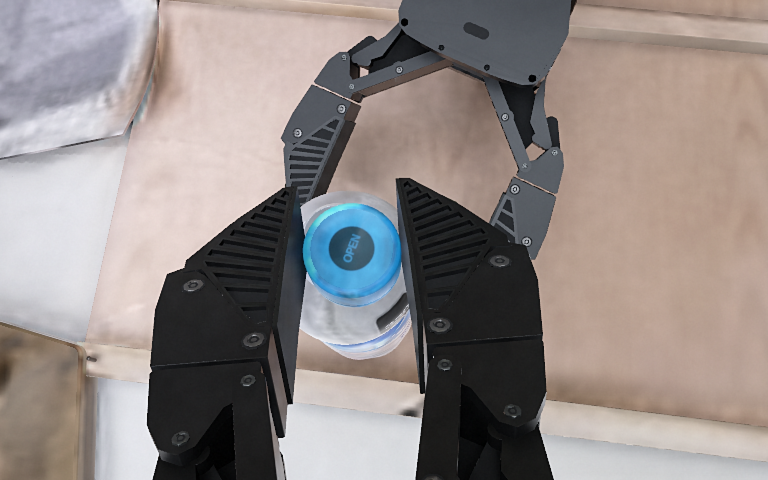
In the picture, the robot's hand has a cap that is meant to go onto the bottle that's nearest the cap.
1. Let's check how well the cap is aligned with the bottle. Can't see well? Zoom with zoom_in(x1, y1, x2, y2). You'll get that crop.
zoom_in(280, 170, 470, 360)
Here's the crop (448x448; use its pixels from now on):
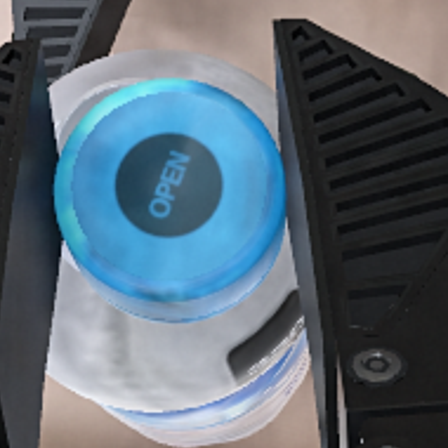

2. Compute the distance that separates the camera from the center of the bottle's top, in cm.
21.1 cm

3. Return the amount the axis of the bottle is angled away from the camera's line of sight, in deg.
15

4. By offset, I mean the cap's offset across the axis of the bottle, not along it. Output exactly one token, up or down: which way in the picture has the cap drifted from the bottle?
down

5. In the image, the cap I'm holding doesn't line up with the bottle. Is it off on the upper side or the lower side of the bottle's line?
lower

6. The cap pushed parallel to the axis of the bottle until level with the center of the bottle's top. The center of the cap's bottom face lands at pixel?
[178, 222]

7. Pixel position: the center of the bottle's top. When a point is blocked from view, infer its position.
[133, 159]

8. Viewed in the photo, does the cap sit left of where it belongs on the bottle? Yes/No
No

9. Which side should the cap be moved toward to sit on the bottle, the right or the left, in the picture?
left

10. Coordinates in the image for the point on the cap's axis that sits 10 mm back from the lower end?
[171, 197]

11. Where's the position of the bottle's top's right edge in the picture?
[219, 159]

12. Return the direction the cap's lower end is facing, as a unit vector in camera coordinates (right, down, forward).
[0.01, 0.27, 0.96]

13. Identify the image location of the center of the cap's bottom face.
[176, 215]

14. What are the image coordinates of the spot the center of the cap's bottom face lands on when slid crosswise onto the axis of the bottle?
[129, 150]

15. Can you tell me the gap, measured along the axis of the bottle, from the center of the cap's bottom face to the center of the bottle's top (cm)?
0.53
